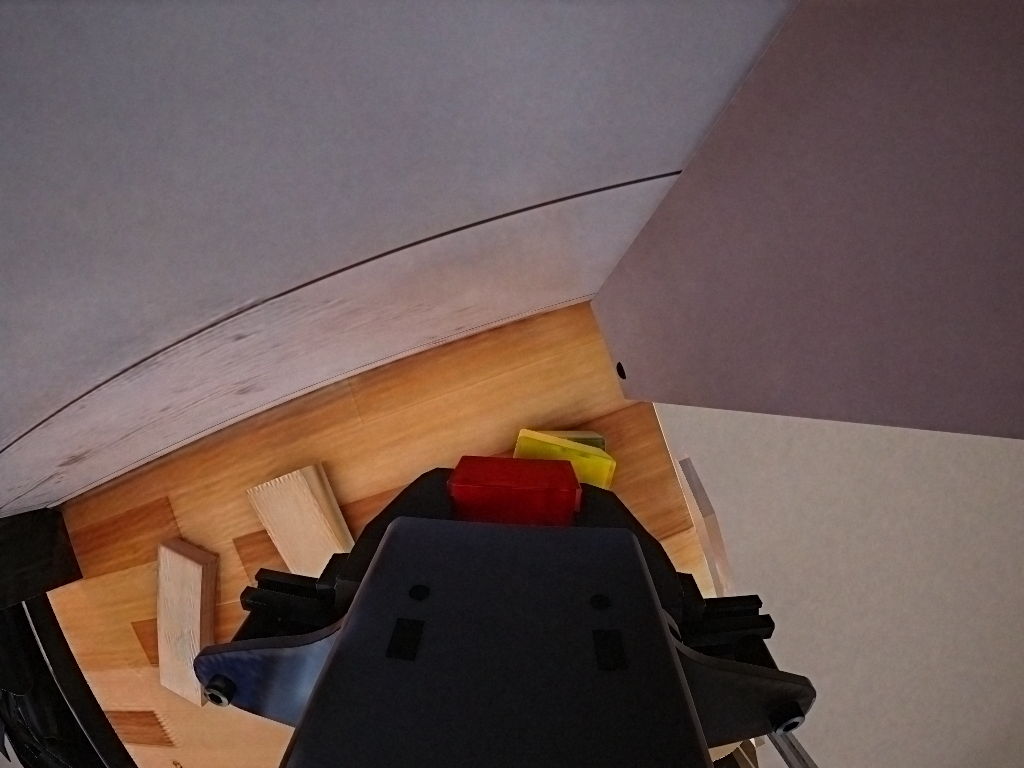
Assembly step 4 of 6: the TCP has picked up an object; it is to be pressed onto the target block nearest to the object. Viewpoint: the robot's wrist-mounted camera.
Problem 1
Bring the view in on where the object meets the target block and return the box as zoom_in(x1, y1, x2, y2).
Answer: zoom_in(270, 300, 660, 690)
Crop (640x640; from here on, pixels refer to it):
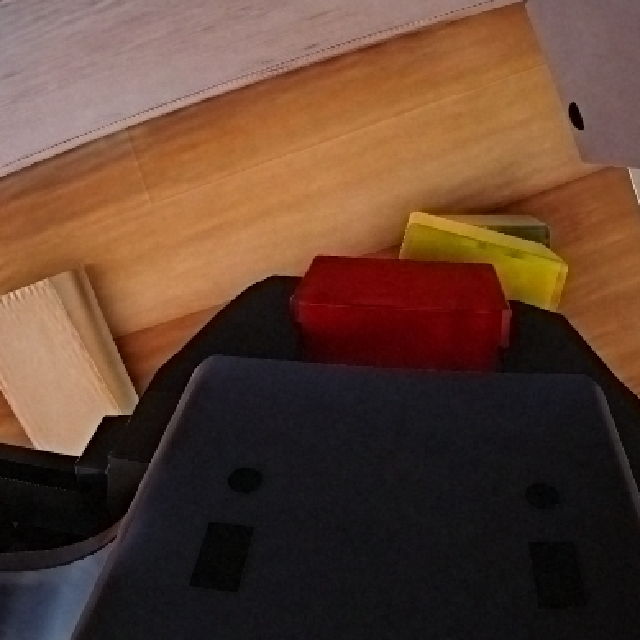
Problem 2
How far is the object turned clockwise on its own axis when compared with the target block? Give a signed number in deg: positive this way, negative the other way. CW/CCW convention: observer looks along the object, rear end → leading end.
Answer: -12
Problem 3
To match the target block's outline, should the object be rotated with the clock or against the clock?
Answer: with
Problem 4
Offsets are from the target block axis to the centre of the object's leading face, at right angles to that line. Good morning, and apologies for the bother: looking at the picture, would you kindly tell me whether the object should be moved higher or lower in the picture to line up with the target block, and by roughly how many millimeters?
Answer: Higher, by 1.9 mm
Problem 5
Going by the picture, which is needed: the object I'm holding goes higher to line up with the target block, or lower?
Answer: higher
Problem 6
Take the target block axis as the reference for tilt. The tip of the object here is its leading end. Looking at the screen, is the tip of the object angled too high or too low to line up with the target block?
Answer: Too high
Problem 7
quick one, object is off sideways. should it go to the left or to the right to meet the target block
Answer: to the right
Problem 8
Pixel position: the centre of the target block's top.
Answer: (468, 323)
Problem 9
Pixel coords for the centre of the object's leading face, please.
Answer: (400, 339)
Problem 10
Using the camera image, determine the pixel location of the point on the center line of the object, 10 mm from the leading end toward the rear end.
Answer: (398, 359)
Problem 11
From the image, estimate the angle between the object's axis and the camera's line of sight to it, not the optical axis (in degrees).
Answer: 18 deg
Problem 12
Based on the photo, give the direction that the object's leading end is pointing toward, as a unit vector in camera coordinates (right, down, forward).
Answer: [0.02, -0.07, 1.00]
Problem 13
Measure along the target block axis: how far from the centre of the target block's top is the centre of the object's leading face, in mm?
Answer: Hard to tell when looking along the axis: probably 0 to 13 mm. A side view would settle it.
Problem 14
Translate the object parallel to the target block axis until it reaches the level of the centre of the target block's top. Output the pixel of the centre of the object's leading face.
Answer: (400, 334)
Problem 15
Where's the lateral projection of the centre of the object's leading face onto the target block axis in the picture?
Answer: (469, 328)
